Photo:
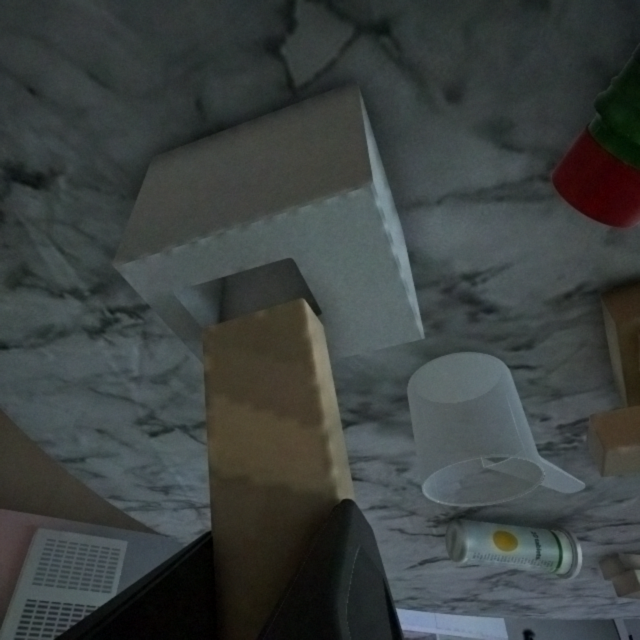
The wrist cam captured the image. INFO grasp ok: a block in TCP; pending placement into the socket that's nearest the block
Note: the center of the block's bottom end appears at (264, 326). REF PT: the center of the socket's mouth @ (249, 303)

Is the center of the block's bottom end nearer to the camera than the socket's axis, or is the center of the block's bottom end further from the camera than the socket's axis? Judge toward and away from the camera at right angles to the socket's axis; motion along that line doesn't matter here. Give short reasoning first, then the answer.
Leading end at (264, 326), socket at (249, 303)
Gap along the axis ≈ 5.4 mm
Pushed straight in, it lands at (265, 309)
Its miss has a component of 4.5 px further from the camera
Scale that way ≈ 2.84 px/mm
Offset = 4.5 / 2.84 = 1.6 mm
=> Further
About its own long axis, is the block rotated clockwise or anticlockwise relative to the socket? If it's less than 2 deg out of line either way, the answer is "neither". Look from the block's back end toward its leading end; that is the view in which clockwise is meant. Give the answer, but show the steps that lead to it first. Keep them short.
Across its leading end, its midline runs from (215, 340) to (314, 311)
Matched to the socket, that would run from (216, 341) to (313, 310)
So it's rolled about 1° clockwise
=> neither
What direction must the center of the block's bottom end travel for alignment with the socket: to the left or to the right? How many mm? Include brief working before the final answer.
Leading end at (264, 326), socket at (249, 303)
Gap along the axis ≈ 5.4 mm
Pushed straight in, it lands at (265, 309)
Its miss has a component of 15.9 px to the right
Scale that way ≈ 4.21 px/mm
Offset = 15.9 / 4.21 = 3.8 mm
=> 3.8 mm left
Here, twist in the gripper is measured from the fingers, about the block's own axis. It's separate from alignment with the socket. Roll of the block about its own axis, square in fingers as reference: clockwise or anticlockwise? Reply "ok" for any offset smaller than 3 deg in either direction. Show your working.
Across its leading end, its midline runs from (215, 340) to (314, 311)
Square in the fingers, that would run from (217, 341) to (313, 310)
So it's rolled about 2° clockwise
=> ok
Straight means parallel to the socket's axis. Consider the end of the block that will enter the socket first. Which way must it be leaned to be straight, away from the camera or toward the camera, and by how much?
Away from the camera, 11°
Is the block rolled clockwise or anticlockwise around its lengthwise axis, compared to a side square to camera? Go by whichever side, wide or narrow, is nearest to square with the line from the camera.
Anticlockwise
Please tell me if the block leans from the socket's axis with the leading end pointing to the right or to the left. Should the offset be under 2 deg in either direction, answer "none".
Left
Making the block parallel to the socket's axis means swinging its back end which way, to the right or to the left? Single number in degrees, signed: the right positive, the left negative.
-10
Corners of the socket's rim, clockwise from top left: (172, 291), (292, 256), (323, 314), (214, 342)
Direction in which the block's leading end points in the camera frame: [-0.16, -0.86, 0.49]
